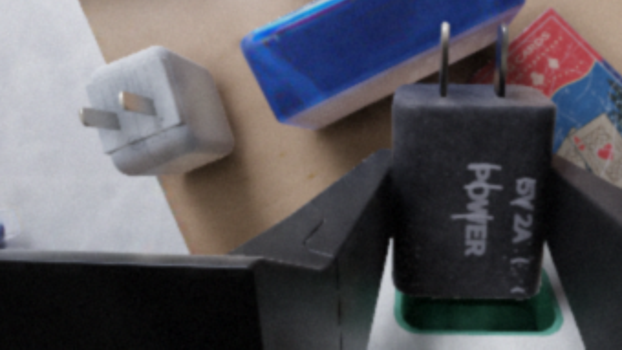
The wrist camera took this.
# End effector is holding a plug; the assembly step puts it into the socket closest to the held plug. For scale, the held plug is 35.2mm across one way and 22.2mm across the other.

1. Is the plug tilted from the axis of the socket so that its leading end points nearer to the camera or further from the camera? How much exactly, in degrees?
5 degrees nearer
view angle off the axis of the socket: 47 degrees
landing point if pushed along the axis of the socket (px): (462, 287)

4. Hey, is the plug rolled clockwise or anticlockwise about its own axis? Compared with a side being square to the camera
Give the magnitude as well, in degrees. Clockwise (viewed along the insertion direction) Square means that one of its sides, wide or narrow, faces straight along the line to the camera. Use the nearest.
8 degrees anticlockwise
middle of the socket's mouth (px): (474, 291)

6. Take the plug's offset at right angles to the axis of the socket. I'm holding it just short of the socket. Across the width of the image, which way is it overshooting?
To the left.

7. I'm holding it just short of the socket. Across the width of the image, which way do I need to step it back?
To the right.

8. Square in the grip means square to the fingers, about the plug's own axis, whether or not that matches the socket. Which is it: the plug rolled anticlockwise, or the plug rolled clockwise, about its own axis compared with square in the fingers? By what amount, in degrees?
1 degree anticlockwise

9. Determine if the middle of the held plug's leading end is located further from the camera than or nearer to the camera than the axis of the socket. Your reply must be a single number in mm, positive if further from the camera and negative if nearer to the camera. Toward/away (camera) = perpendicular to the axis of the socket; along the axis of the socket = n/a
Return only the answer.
0.9
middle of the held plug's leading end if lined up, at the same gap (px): (475, 274)

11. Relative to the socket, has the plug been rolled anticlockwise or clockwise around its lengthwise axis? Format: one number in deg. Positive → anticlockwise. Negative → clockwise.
1
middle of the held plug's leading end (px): (462, 270)
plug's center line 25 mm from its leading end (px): (467, 178)
